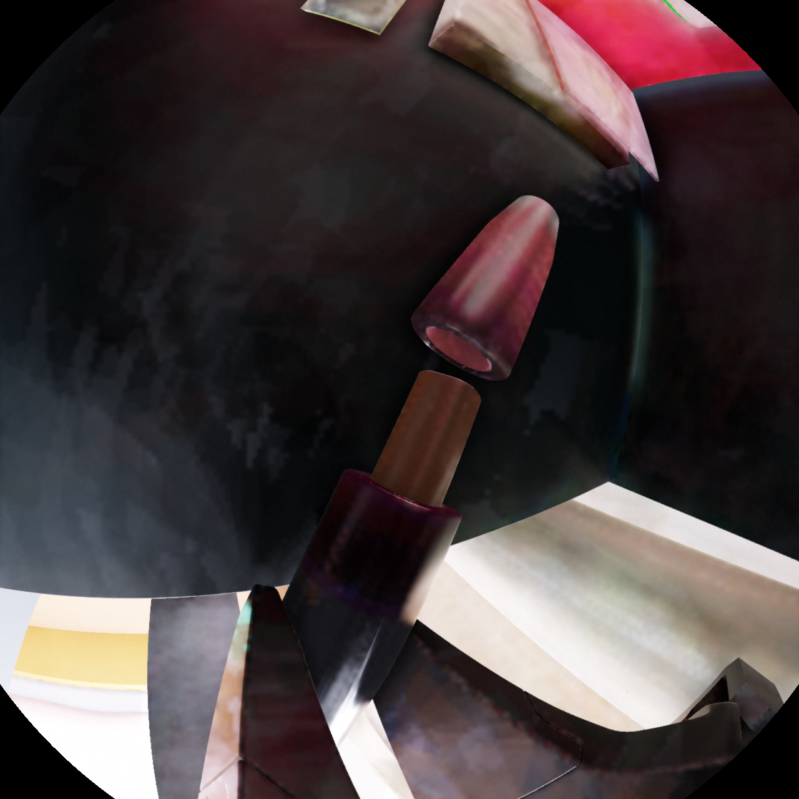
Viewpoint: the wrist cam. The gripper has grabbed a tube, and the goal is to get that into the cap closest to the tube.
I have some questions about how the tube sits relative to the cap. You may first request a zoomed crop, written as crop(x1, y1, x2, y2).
crop(190, 200, 590, 600)
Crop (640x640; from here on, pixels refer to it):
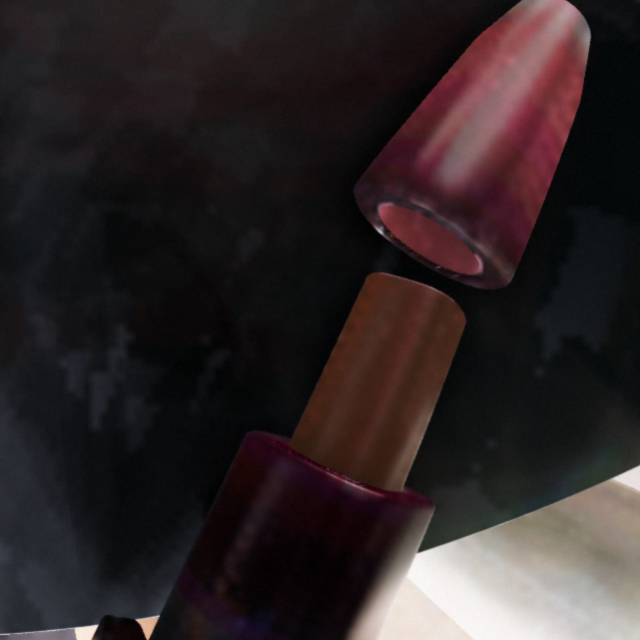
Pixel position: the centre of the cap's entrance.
(429, 241)
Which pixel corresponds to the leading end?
(419, 295)
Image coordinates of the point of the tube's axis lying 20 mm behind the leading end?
(343, 475)
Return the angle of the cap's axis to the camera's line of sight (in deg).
72
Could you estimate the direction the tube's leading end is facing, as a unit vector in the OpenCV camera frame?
[0.39, -0.91, 0.13]
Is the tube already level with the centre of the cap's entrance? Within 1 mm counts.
No
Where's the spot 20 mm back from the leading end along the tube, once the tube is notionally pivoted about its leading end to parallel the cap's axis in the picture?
(317, 461)
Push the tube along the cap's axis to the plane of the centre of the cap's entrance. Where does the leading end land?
(443, 254)
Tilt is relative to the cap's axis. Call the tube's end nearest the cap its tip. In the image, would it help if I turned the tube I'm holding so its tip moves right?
Yes
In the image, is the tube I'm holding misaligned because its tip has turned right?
No
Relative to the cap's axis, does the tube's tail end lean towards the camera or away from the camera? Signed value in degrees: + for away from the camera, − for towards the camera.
-1
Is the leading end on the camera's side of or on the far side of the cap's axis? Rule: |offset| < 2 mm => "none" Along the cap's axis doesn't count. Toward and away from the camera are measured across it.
none
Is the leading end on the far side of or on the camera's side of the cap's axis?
Far side
